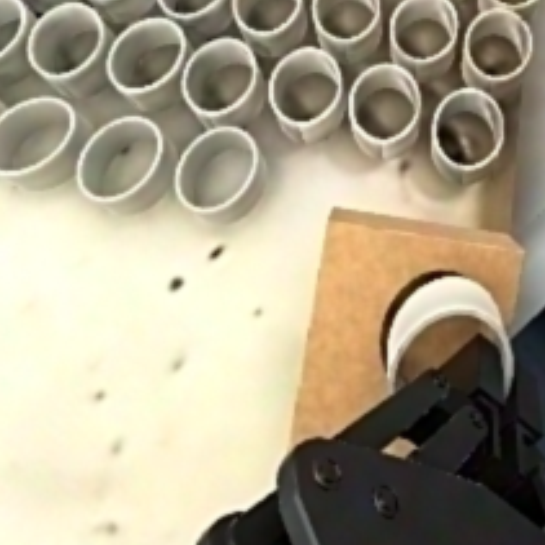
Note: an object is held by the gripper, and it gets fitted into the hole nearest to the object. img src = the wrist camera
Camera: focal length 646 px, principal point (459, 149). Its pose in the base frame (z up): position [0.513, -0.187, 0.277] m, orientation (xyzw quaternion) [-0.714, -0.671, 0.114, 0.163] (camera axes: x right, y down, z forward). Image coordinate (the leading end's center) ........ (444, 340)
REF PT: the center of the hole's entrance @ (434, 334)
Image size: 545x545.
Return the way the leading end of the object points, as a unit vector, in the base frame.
[-0.57, -0.01, -0.82]
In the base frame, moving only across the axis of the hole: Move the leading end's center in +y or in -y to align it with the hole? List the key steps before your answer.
Move right ≈ -2.0 mm, along [-0.23, 0.97, 0.06]
Move away from the camera ≈ 2.2 mm, along [0.87, 0.23, -0.44]
y: -2.0 × 0.97 + 2.2 × 0.23 = -1.4 mm
Answer: -y
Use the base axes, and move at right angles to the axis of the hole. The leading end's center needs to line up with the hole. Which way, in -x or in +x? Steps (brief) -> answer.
Move right ≈ -2.0 mm, along [-0.23, 0.97, 0.06]
Move away from the camera ≈ 2.2 mm, along [0.87, 0.23, -0.44]
x: -2.0 × -0.23 + 2.2 × 0.87 = 2.4 mm
Answer: +x
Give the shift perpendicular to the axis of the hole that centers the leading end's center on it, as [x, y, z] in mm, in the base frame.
[2.4, -1.5, -1.1]
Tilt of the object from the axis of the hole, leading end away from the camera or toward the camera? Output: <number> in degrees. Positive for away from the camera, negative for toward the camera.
-8
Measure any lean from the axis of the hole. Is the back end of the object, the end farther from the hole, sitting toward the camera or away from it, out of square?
Away from it
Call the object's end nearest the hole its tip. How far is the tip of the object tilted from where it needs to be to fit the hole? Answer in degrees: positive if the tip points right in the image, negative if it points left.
+4°
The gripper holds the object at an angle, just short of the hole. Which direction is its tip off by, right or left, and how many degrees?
Right, 4 degrees
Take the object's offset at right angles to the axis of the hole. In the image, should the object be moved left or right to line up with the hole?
Left
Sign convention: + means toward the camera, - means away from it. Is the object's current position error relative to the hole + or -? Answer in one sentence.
The error is +.
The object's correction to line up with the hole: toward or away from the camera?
Away
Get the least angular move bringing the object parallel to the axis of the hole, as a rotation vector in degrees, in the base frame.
[-2, -8, 1]
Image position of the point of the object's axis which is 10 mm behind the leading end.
(447, 361)
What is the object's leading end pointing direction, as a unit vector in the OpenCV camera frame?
[-0.10, -0.20, 0.97]
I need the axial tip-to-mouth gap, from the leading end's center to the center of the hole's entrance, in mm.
12.4
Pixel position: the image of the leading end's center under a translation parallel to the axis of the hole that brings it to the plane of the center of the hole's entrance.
(439, 324)
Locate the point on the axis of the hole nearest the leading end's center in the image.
(439, 351)
